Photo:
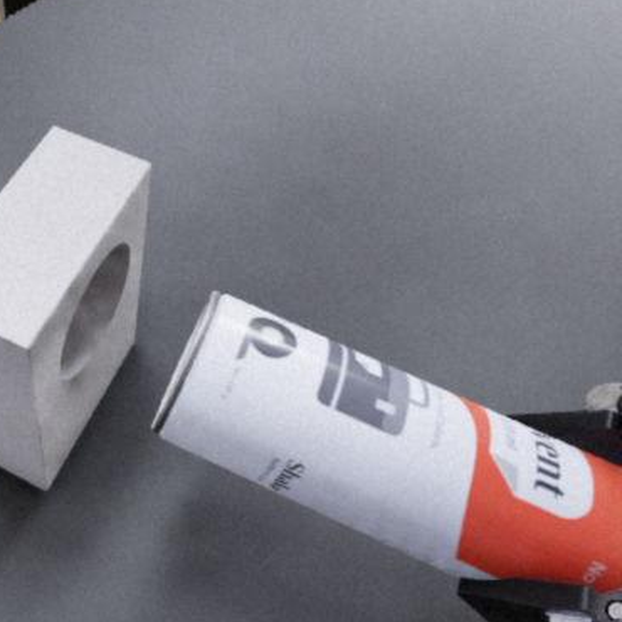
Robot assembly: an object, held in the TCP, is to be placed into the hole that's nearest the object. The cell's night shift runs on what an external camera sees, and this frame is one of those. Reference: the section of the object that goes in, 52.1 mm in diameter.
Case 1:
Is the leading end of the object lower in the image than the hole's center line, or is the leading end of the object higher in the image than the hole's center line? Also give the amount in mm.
lower, 3.1 mm
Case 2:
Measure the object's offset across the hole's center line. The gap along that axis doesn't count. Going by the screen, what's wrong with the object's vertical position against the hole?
It's low
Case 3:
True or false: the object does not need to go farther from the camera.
False
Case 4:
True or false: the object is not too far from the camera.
True
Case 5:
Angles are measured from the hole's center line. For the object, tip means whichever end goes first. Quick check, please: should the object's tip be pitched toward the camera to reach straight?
No
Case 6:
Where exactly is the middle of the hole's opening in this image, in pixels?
x=96, y=311
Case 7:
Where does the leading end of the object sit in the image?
x=181, y=360
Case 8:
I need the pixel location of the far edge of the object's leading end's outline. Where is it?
x=180, y=359
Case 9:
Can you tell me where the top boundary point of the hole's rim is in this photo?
x=127, y=244
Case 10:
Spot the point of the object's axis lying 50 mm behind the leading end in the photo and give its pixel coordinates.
x=324, y=425
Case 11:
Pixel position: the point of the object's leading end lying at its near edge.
x=183, y=361
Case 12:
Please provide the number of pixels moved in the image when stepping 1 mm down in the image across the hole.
2.8
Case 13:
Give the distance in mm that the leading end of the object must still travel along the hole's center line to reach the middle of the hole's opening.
36.4 mm
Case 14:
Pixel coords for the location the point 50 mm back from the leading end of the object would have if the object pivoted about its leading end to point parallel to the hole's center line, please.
x=327, y=426
